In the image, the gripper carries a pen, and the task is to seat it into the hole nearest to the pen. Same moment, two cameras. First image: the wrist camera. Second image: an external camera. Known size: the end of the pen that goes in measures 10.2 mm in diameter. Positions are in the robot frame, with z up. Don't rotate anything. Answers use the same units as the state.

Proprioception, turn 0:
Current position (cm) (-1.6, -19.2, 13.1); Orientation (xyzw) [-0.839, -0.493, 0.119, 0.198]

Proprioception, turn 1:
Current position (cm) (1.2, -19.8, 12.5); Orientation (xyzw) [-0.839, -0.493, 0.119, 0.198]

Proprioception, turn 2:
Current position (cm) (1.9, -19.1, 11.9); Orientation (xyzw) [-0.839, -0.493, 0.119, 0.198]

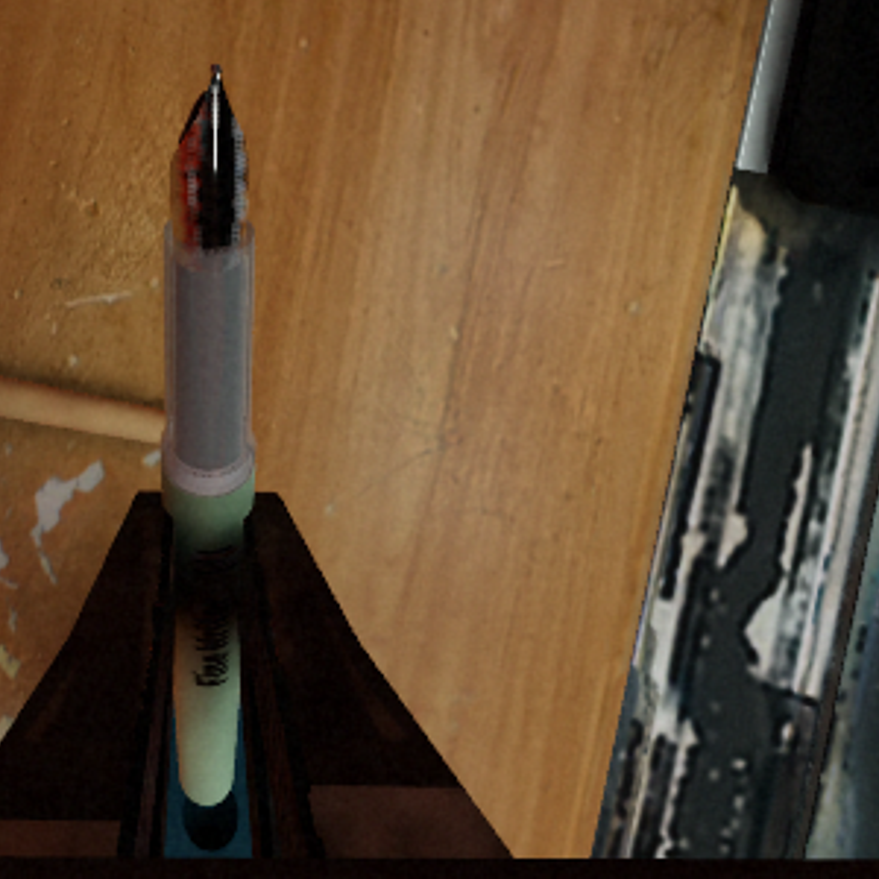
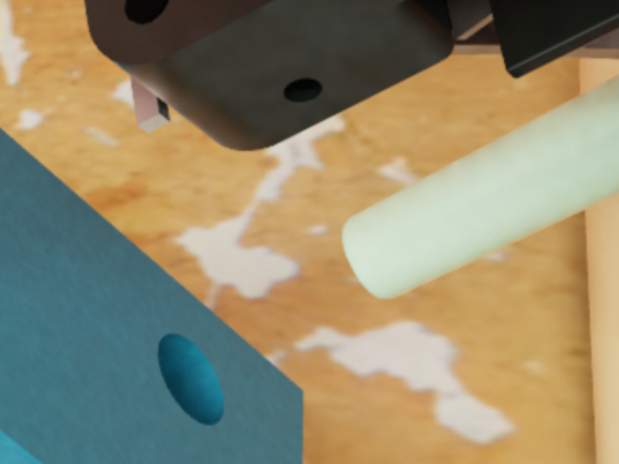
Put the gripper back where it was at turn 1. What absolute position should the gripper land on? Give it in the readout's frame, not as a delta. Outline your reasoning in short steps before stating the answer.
Now at (1.9, -19.1, 11.9)
Move by (-0.7, -0.7, 0.6)
x: 1.9 - 0.7 = 1.2
y: -19.1 - 0.7 = -19.8
z: 11.9 + 0.6 = 12.5
Final answer: (1.2, -19.8, 12.5)
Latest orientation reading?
[-0.839, -0.493, 0.119, 0.198]
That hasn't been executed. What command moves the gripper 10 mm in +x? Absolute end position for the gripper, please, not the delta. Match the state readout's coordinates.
(2.9, -19.1, 11.9)
